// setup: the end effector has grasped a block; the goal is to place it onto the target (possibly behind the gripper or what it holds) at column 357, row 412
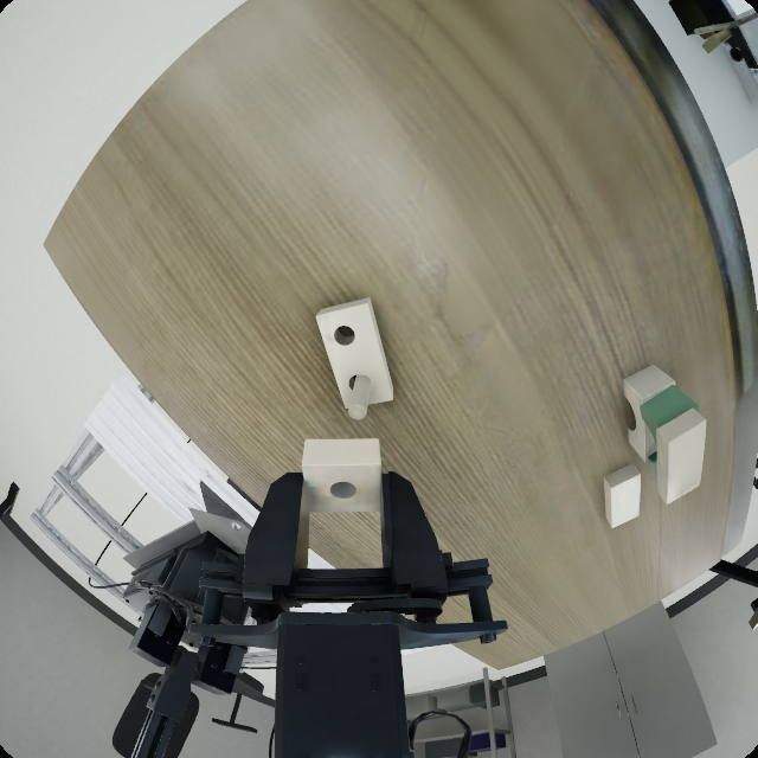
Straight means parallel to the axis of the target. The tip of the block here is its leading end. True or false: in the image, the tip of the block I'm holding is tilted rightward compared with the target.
False
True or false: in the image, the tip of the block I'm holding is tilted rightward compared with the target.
False
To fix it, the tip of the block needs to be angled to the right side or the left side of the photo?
It needs to be angled to the right side.
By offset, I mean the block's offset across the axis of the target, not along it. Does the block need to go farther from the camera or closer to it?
Closer to the camera, by 5.9 mm.
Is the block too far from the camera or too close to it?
Too far from the camera, by 5.9 mm.
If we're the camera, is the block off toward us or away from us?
away from us
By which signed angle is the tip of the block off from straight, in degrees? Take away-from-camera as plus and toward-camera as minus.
-5.1°
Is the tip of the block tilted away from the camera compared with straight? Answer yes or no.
no
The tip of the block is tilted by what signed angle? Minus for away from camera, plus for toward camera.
+5.1°
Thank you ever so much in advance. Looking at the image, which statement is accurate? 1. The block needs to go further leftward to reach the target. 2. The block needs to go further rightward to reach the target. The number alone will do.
2
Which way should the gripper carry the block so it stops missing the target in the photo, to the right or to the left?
It should carry it to the right.
